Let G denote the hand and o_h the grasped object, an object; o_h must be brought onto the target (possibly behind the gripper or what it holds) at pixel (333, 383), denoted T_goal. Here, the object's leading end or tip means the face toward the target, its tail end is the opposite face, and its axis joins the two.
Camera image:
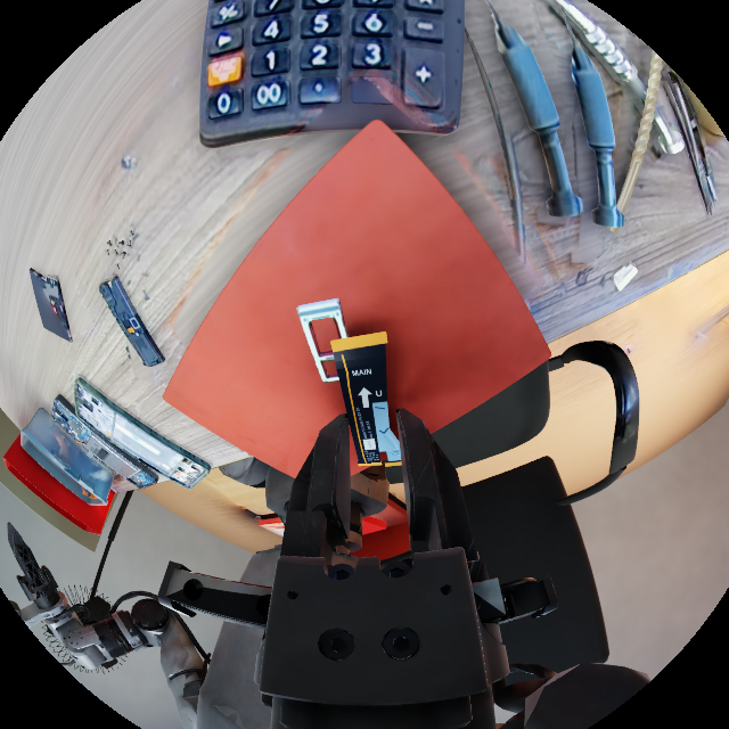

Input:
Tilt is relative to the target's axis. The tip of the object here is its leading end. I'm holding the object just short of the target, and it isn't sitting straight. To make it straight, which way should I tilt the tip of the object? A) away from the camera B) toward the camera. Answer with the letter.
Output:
A
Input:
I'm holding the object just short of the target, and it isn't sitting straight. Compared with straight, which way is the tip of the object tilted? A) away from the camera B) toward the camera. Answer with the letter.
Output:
B
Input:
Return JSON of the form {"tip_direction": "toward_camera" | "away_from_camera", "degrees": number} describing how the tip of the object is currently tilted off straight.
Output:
{"tip_direction": "toward_camera", "degrees": 5}
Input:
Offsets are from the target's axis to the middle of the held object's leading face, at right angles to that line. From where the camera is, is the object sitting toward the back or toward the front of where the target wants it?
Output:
back
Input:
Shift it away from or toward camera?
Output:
Toward
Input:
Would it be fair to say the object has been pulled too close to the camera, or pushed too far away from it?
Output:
pushed
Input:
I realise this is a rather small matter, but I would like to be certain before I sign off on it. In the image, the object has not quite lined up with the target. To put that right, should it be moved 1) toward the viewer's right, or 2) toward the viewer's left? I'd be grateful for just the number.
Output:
2
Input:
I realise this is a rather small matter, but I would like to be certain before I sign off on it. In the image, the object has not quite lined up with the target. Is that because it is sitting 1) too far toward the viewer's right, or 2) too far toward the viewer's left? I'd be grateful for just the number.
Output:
1
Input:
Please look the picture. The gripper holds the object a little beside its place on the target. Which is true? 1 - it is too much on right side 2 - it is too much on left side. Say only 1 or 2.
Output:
1
